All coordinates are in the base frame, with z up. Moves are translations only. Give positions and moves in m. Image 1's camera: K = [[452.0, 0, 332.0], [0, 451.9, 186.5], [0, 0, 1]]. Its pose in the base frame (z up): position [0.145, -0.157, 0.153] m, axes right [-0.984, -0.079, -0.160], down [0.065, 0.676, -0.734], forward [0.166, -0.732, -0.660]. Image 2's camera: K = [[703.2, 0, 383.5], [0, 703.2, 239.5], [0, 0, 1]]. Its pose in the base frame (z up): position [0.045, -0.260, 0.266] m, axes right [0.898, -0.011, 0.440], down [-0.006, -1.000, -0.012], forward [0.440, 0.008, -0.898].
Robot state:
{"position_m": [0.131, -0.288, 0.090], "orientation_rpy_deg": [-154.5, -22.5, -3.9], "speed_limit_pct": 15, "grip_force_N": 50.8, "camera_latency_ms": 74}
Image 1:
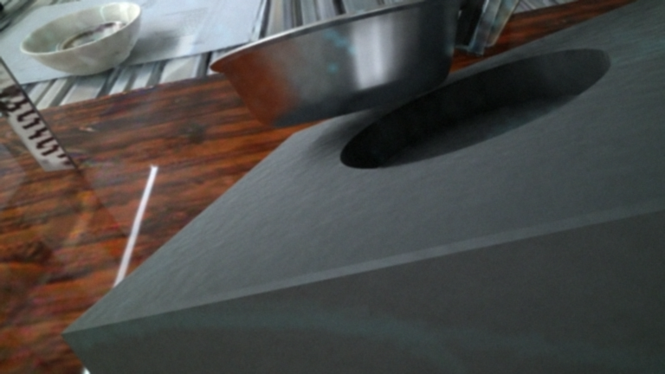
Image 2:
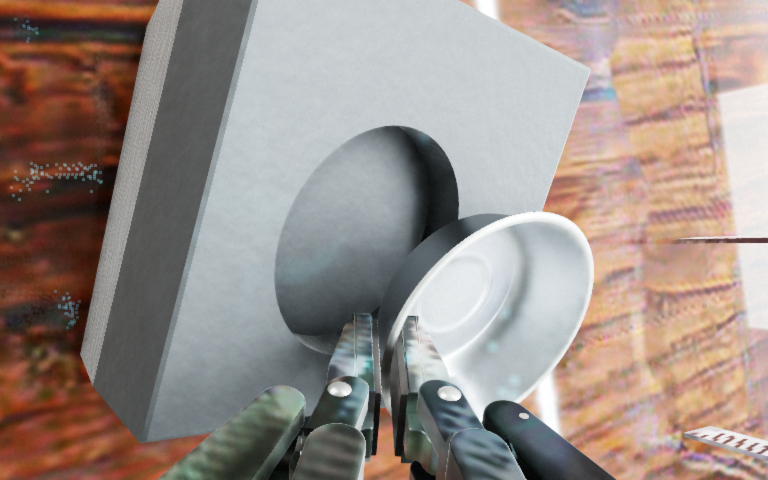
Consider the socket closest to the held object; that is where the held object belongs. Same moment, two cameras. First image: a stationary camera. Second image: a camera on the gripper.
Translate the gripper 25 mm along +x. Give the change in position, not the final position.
[0.025, 0.000, 0.000]
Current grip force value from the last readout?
50.8 N
